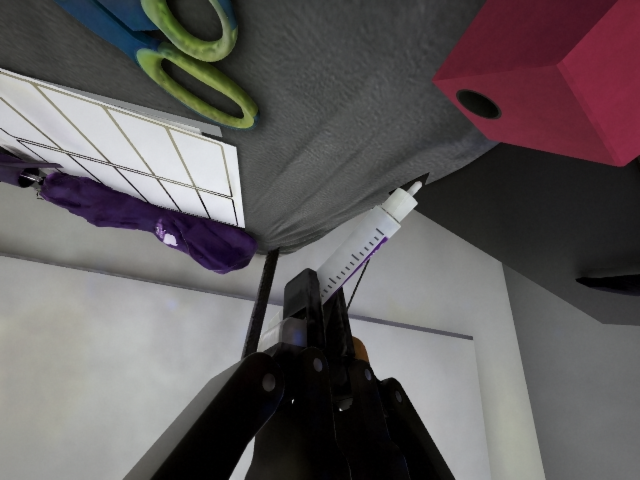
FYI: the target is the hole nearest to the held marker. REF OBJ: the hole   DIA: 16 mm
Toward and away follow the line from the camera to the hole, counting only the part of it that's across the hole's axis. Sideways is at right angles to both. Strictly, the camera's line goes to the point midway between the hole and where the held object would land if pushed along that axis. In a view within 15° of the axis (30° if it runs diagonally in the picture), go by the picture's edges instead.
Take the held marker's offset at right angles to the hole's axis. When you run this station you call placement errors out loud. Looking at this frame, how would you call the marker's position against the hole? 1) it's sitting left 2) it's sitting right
2
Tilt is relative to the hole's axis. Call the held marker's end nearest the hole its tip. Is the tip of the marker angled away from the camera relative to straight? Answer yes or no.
yes
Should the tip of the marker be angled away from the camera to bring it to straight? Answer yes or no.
no
